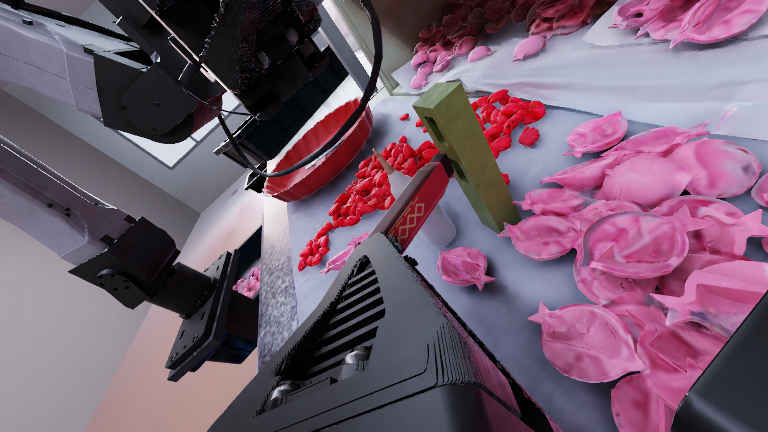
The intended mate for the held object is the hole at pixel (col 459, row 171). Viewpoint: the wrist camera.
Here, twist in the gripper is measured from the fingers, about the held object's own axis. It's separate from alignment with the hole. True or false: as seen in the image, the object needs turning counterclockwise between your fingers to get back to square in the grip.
True
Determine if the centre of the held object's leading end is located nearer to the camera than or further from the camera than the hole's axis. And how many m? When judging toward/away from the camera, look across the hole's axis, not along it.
nearer, 0.0096 m
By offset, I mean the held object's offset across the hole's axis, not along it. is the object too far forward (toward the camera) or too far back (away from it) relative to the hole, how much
too far forward, 9.6 mm
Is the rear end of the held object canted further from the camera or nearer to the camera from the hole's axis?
nearer
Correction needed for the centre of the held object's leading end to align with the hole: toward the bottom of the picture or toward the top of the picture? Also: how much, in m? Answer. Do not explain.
down, 0.0089 m
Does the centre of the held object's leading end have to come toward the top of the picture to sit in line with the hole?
no
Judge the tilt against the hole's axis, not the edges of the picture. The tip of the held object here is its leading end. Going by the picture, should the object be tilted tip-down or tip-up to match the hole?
tip-down
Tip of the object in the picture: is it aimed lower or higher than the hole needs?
higher
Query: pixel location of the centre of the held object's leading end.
[445, 162]
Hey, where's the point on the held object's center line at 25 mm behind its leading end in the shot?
[421, 195]
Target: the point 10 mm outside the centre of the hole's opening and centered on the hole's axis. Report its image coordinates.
[446, 182]
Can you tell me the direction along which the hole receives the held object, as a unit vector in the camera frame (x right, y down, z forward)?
[0.74, -0.67, -0.03]
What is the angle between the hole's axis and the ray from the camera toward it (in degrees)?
73°
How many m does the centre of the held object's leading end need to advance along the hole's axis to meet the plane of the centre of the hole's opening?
0.0049 m
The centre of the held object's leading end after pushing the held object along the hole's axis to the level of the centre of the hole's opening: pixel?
[452, 156]
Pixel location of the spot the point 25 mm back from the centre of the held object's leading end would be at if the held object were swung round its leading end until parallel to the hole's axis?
[411, 192]
